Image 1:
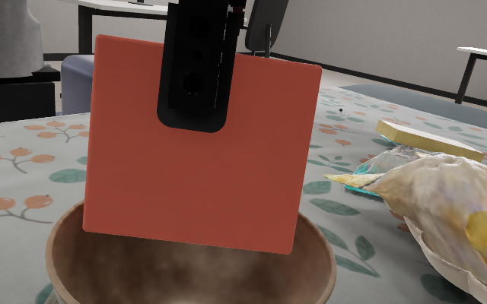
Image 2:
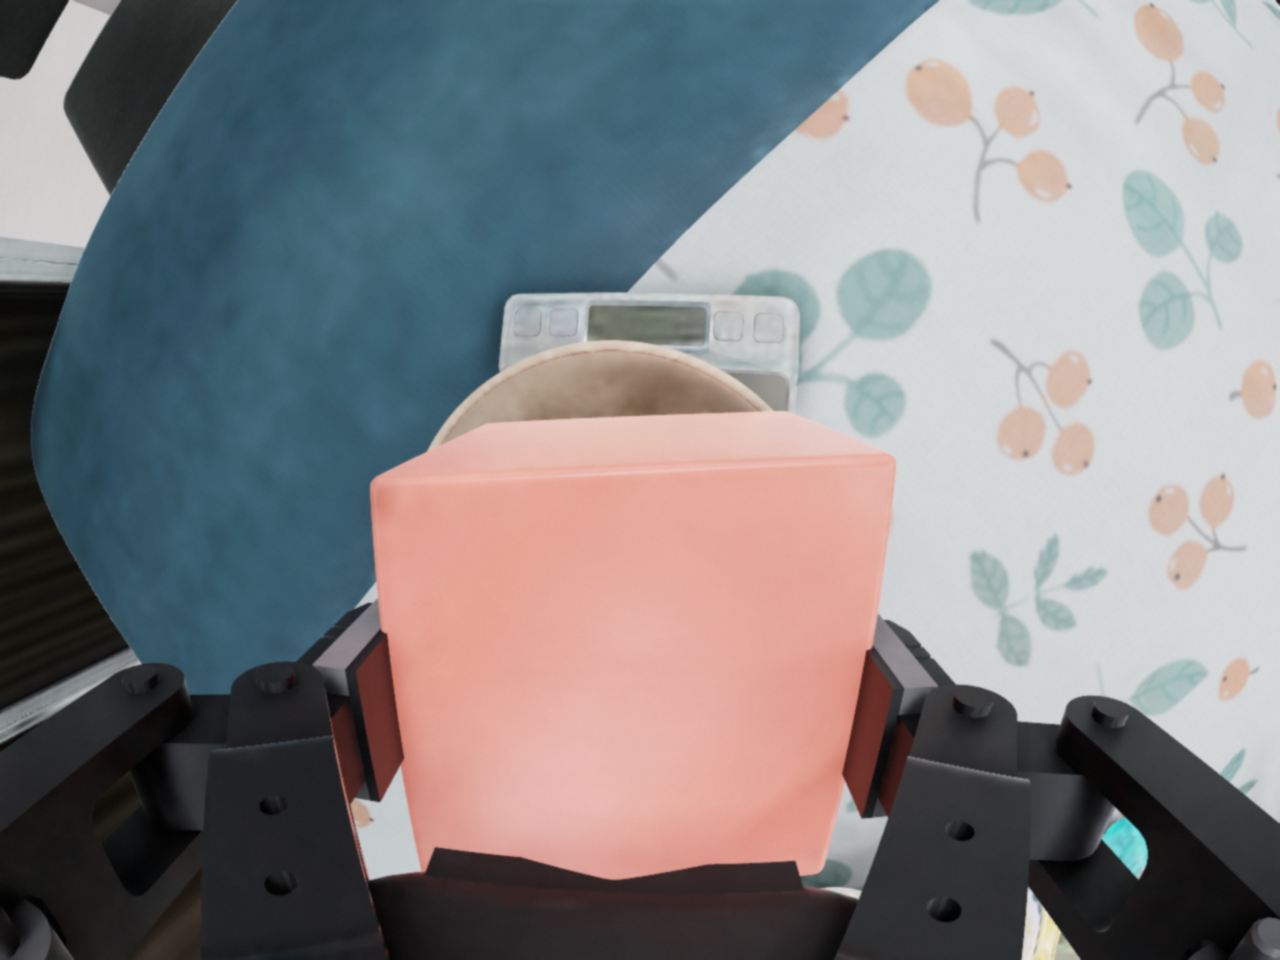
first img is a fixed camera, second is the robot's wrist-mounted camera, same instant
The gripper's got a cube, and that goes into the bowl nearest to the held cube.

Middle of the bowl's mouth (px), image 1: [197, 236]
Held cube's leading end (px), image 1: [190, 210]
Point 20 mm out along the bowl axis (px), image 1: [202, 194]
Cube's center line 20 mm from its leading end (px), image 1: [195, 165]
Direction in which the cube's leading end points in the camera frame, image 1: [-0.14, 0.97, 0.18]
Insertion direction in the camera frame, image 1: [-0.13, 0.93, 0.35]
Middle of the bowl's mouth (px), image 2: [605, 575]
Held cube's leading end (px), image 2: [631, 569]
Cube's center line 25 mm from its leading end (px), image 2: [629, 609]
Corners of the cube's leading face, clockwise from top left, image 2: [483, 402], [789, 412], [761, 710], [492, 701]
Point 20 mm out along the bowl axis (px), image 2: [585, 603]
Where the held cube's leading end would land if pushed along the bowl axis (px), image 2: [636, 560]
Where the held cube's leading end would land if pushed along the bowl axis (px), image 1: [188, 225]

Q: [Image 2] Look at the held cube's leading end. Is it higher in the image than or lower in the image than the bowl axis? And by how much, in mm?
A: 4.5 mm higher

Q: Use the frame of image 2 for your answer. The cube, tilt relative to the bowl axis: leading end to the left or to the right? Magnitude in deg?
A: 9.8° left

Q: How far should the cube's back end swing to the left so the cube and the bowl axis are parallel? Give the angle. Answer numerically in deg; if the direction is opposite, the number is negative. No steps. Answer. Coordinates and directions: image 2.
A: 9.8

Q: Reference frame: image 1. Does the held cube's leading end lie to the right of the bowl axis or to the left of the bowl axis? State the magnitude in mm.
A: 4.4 mm left

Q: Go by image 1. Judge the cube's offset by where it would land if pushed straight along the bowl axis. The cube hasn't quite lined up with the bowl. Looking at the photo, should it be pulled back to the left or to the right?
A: It should be pulled back to the right.

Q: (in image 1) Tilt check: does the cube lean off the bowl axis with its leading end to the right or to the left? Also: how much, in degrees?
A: 0.7° left
